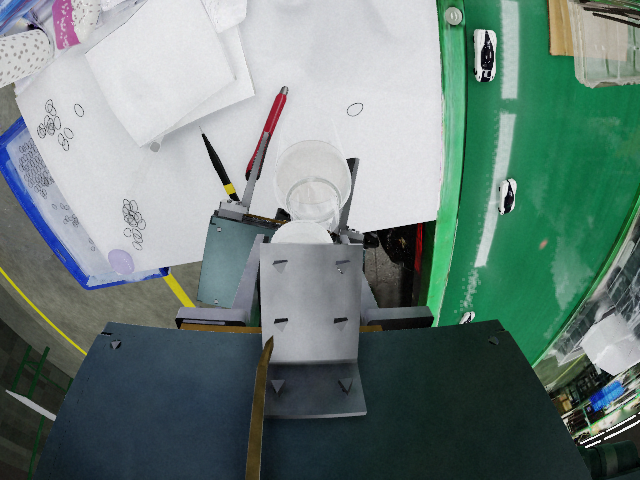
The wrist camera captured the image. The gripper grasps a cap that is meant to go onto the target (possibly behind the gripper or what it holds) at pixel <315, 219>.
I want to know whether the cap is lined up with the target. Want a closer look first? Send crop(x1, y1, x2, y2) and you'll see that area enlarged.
crop(230, 150, 360, 280)
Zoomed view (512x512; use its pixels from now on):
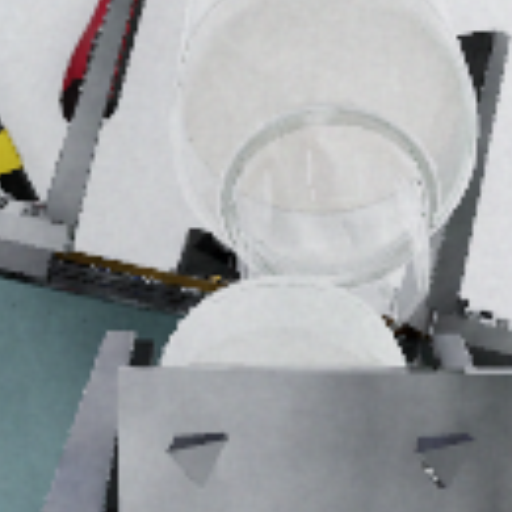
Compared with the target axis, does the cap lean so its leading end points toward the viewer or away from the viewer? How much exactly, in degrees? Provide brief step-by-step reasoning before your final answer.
If it were straight, the cap would be seen about 42° from end-on
It's seen about 29° from end-on
Its tail end leans 42 - 29 = 13° toward the viewer, so its leading end points away from the viewer
Final answer: Away, 13 deg
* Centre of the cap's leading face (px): (282, 387)
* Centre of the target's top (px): (334, 274)
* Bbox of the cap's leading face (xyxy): [157, 273, 406, 491]
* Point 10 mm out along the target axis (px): (337, 311)
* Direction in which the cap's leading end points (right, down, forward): [-0.07, -0.46, 0.89]
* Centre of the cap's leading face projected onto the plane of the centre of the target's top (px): (280, 285)
